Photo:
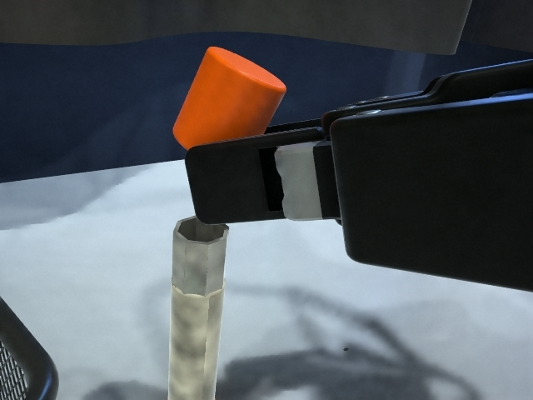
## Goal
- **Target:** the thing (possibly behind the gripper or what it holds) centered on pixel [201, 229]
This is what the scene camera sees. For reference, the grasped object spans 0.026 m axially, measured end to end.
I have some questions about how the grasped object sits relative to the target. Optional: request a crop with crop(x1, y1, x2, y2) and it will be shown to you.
crop(0, 40, 330, 370)
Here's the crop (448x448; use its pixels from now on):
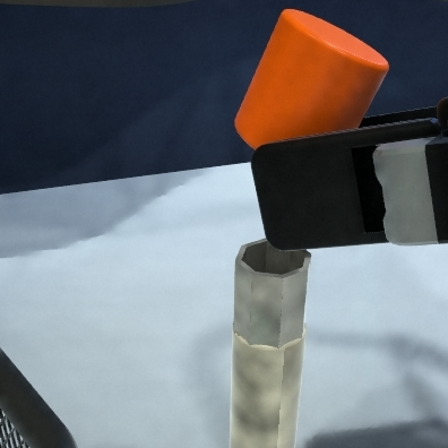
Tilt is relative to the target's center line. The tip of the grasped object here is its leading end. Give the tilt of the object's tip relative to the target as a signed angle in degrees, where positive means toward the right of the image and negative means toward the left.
-21.1°
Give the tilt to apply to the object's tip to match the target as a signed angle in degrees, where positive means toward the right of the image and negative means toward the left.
+21.1°
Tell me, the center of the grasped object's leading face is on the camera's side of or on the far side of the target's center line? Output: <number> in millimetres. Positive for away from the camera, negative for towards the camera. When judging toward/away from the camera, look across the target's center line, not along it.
-3
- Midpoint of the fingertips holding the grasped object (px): (288, 179)
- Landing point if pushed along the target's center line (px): (279, 264)
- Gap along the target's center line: 31 mm
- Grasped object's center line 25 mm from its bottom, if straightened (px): (291, 30)
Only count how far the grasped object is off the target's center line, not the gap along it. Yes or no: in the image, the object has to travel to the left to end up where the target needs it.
Yes
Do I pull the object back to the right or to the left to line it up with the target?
left
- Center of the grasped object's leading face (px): (285, 146)
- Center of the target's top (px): (274, 256)
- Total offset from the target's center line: 4 mm
